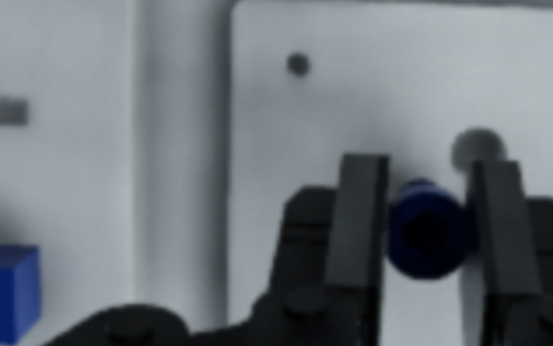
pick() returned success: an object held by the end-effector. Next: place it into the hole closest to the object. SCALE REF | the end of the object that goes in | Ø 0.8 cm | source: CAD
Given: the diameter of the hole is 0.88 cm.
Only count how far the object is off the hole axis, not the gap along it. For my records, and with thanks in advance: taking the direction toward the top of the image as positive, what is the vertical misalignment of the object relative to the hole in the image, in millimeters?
-7.2 mm
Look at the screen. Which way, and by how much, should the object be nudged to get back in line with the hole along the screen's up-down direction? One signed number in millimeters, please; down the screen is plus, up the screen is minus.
-7.2 mm
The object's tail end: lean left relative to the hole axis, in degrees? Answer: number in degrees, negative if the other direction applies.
1
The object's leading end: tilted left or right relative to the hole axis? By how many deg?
1° right
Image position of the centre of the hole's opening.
[478, 155]
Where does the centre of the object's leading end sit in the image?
[420, 204]
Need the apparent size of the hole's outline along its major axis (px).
57
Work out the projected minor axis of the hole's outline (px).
54
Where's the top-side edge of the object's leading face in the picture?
[421, 178]
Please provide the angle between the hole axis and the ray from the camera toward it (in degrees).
10
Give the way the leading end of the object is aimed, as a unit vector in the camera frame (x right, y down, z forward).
[0.00, -0.22, 0.98]
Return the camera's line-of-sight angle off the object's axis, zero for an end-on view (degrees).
9
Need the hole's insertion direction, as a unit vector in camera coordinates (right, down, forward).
[-0.02, -0.24, 0.97]
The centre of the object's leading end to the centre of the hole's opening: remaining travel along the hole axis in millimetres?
Hard to tell from nearly end-on: probably 0 to 21 mm. A side view would settle it.
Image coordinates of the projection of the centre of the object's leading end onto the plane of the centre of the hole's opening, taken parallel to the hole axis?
[420, 200]
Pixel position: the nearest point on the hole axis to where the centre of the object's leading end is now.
[479, 158]
